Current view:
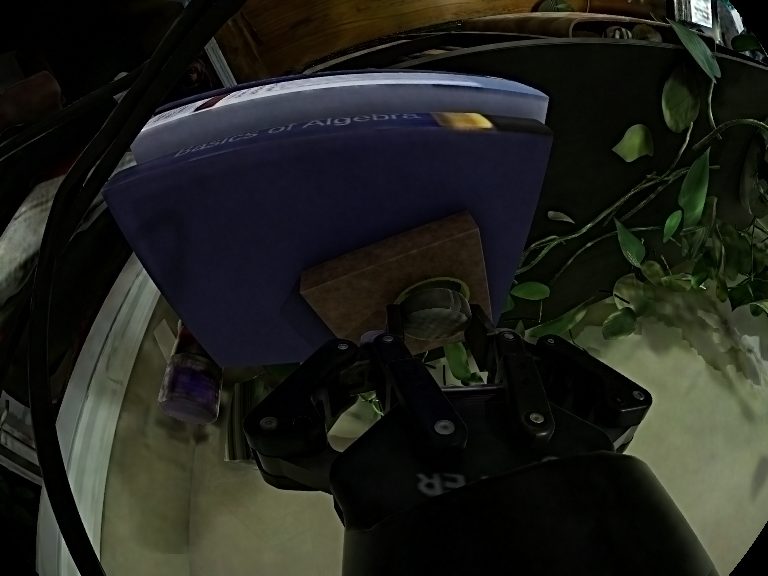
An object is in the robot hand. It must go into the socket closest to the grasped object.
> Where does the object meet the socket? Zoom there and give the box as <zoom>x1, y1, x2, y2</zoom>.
<zoom>360, 220, 510, 370</zoom>
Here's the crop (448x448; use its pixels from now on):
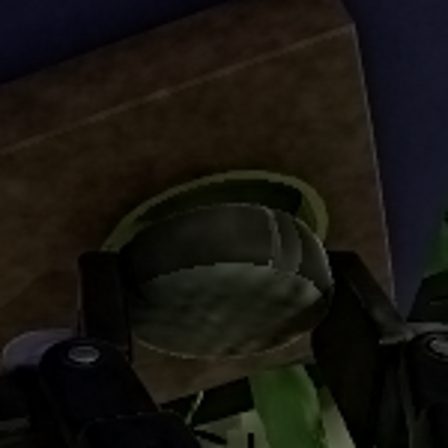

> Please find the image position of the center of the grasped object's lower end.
[215, 251]

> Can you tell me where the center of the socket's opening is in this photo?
[215, 249]

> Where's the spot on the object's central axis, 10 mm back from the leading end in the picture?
[220, 296]

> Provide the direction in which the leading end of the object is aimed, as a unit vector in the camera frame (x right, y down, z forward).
[0.00, -0.79, 0.62]

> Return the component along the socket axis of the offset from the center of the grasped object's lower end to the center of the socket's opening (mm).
4.0 mm

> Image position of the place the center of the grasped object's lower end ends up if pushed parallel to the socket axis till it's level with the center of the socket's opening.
[210, 235]

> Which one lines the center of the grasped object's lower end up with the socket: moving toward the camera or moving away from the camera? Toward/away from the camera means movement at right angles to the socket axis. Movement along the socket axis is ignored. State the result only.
away

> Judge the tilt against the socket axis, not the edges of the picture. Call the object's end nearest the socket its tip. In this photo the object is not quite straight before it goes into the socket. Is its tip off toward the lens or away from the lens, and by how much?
Toward the lens, 4°

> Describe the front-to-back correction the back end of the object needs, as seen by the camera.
Leaning toward the camera

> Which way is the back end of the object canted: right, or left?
It's canted left.

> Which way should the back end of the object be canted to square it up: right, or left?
It should be canted right.
